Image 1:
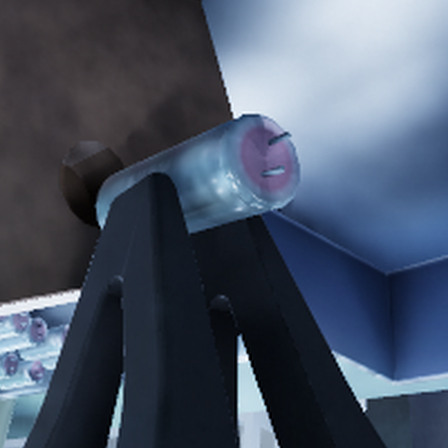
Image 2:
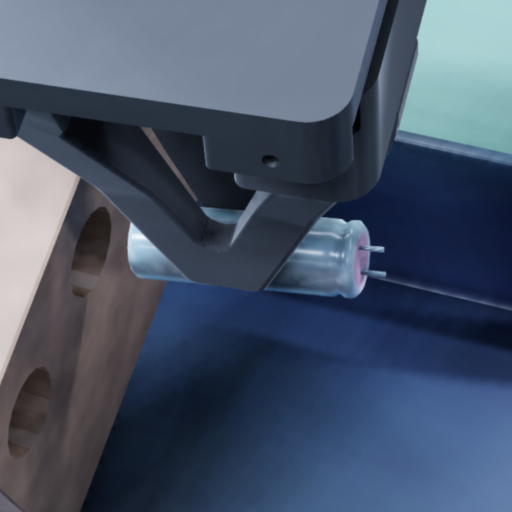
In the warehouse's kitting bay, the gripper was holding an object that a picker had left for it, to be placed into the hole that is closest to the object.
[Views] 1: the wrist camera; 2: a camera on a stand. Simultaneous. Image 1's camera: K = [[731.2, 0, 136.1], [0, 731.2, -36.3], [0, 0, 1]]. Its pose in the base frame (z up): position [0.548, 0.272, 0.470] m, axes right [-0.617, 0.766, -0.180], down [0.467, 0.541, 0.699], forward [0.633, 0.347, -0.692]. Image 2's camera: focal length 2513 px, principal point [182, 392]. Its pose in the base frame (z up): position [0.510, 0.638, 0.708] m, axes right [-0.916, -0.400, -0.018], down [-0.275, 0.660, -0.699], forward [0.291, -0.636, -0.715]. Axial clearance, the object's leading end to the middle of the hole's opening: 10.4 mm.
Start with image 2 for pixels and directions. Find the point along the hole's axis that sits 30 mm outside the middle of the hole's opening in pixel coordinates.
[244, 296]
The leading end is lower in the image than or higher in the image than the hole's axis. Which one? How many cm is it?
0.46 cm higher
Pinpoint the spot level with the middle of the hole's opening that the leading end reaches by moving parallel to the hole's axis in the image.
[85, 224]
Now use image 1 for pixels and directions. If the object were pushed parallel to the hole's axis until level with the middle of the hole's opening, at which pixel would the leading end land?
[93, 224]
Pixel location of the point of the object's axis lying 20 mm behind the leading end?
[186, 188]
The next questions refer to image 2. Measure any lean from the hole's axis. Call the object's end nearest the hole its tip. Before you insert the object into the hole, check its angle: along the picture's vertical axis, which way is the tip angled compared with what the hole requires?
Down
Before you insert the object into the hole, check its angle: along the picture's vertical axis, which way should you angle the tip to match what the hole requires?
Up
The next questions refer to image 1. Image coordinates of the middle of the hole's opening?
[96, 183]
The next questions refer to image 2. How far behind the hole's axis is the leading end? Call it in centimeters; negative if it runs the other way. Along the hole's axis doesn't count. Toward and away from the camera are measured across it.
-0.67
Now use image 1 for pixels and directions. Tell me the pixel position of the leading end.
[126, 210]
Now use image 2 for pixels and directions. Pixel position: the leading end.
[139, 239]
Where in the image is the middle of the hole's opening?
[91, 252]
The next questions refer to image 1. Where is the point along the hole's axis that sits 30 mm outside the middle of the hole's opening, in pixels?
[198, 134]
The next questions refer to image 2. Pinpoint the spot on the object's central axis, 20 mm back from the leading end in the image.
[247, 249]
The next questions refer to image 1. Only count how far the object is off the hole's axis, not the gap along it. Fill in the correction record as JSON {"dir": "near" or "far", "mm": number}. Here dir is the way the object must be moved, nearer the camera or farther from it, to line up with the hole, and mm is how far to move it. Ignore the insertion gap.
{"dir": "far", "mm": 4.4}
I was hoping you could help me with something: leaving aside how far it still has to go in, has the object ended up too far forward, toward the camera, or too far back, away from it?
forward
